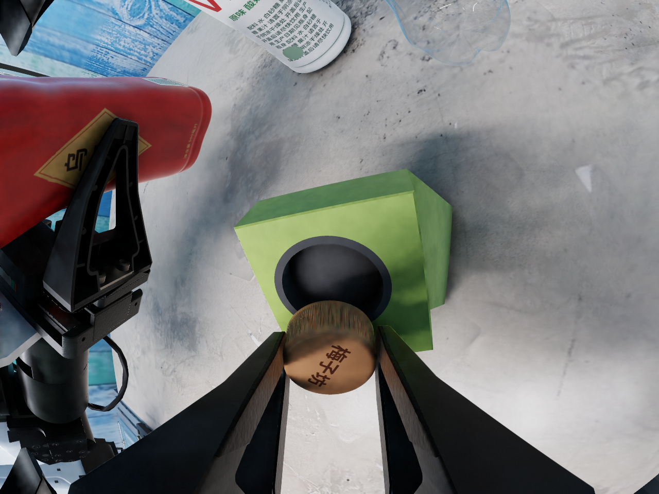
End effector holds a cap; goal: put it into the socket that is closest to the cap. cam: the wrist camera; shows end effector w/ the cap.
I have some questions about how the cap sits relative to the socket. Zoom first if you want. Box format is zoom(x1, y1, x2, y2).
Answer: zoom(200, 200, 430, 430)
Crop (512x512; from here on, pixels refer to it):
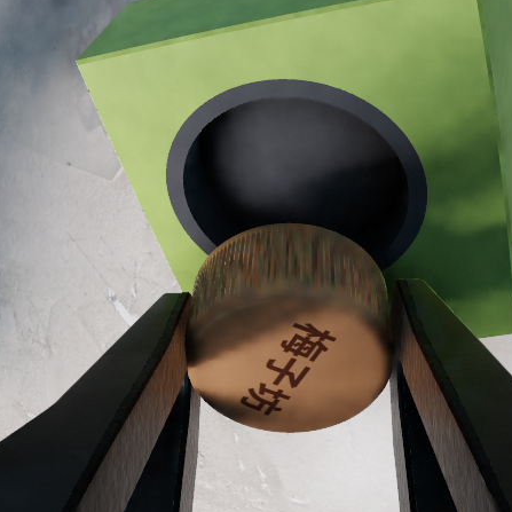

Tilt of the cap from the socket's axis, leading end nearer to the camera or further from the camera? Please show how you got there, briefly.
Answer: Leading end at (289,302)
10 mm back along its center line: (288,346)
If it were straight, that would be at (280,351)
The difference has a component of 5.6 px nearer to the camera
At about 4.3 px/mm, that's 5.6 / 4.3 = 1.3 mm
Its back end leans asin(1.3 / 10) = 7° that way, so its leading end points further from the camera
So: further

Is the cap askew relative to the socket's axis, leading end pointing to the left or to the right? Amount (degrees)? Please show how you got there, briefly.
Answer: Leading end at (289,302)
10 mm back along its center line: (288,346)
If it were straight, that would be at (280,351)
The difference has a component of 7.3 px to the right
At about 6.96 px/mm, that's 7.3 / 6.96 = 1.0 mm
Its back end leans asin(1.0 / 10) = 6° that way, so its leading end points to the left
So: 6° left

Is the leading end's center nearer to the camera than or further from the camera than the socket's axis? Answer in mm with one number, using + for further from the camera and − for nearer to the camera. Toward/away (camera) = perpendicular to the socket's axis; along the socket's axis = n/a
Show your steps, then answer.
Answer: Leading end at (289,302), socket at (293,197)
Gap along the axis ≈ 4.3 mm
Pushed straight in, it lands at (293,283)
Its miss has a component of 84.3 px further from the camera
Scale that way ≈ 4.87 px/mm
Offset = 84.3 / 4.87 = 17.3 mm
So: 17.3

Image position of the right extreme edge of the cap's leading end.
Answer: (384,313)

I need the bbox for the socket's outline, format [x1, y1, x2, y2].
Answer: [183, 97, 408, 278]

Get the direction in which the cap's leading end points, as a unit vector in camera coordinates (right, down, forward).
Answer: [0.02, -0.39, 0.92]
